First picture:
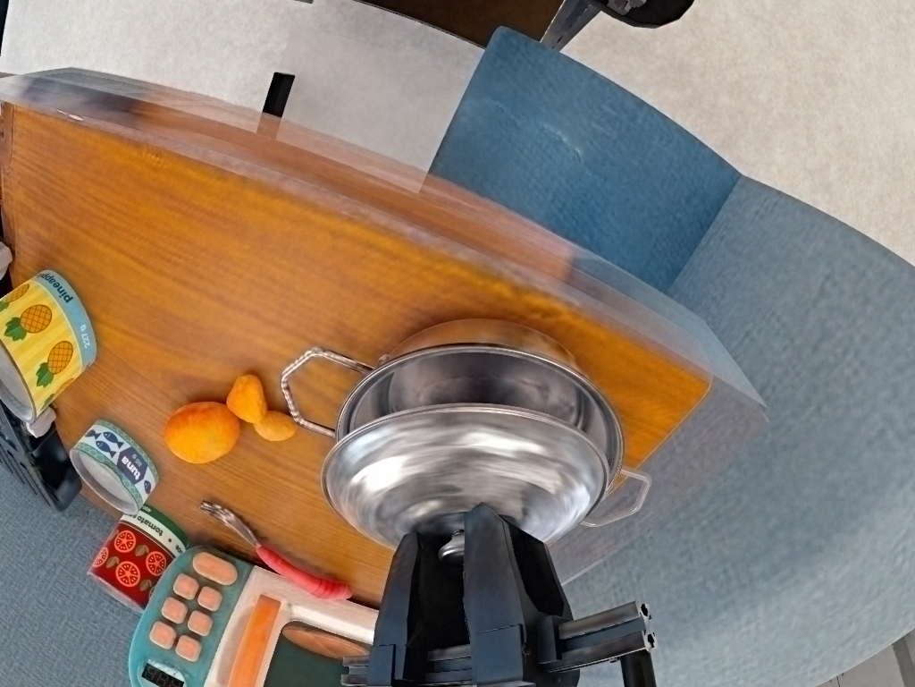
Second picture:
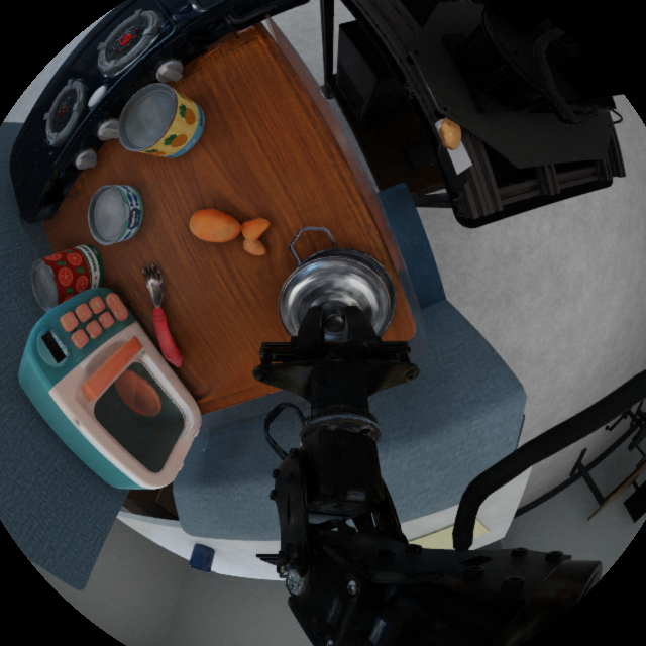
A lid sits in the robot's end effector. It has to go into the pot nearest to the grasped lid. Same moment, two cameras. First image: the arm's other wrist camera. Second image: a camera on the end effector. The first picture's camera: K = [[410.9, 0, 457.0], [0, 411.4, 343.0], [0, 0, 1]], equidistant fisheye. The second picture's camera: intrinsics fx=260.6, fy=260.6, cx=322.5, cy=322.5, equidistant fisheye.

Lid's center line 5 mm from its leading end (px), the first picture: (466, 508)
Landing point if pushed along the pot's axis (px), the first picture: (468, 476)
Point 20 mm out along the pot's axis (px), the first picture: (473, 517)
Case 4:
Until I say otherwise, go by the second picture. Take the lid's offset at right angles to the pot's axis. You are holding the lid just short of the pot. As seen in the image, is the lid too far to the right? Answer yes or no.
No
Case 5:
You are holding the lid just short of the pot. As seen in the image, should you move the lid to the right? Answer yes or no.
Yes
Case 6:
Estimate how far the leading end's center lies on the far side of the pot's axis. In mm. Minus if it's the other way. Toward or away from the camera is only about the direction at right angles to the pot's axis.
1
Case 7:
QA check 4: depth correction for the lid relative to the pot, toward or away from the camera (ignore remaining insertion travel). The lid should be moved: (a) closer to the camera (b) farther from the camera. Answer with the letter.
a
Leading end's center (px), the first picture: (466, 495)
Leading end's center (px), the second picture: (335, 309)
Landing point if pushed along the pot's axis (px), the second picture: (334, 305)
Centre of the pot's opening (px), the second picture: (340, 304)
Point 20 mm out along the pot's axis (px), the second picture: (341, 313)
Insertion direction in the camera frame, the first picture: [0.10, -0.53, 0.84]
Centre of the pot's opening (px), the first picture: (477, 469)
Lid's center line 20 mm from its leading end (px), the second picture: (335, 322)
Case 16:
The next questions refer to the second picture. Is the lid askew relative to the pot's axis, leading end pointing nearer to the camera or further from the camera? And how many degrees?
Nearer, 8°
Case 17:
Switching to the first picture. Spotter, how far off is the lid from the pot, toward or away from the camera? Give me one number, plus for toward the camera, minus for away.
-4 mm
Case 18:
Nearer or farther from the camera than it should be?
farther
